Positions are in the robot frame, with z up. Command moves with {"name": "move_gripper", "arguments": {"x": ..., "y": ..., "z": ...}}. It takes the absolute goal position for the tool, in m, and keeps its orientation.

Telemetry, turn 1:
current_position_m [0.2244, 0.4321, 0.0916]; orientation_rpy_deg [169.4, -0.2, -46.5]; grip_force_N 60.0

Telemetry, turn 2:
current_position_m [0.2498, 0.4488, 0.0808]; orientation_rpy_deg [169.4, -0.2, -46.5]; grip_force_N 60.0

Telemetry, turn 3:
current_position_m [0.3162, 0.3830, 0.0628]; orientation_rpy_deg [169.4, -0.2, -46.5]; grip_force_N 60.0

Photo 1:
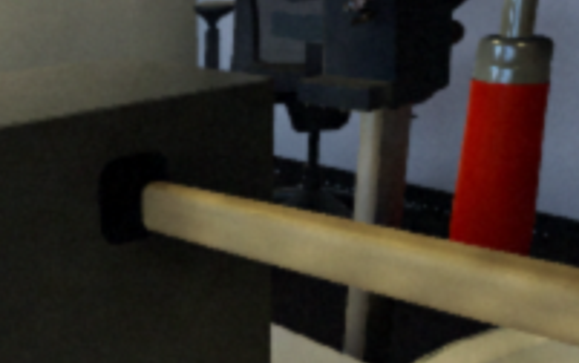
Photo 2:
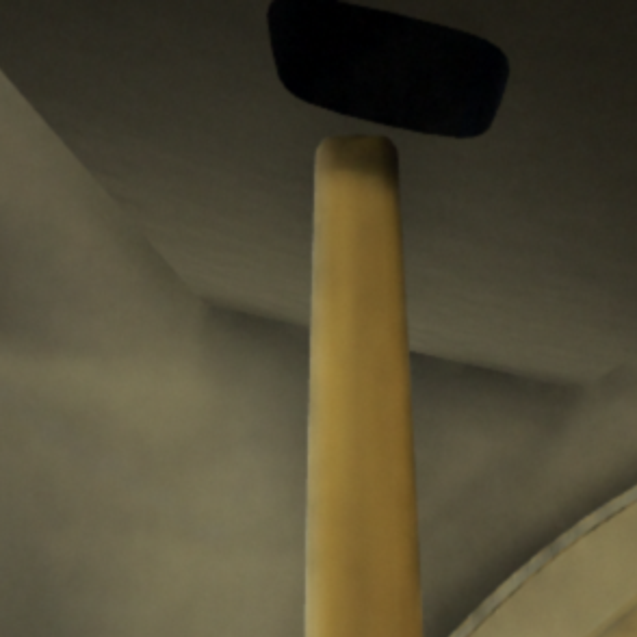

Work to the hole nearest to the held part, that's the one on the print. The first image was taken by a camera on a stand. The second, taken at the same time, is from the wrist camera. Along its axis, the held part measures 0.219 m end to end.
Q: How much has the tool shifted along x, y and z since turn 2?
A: [0.0664, -0.0658, -0.0180]
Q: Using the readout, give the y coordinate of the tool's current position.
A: 0.3830
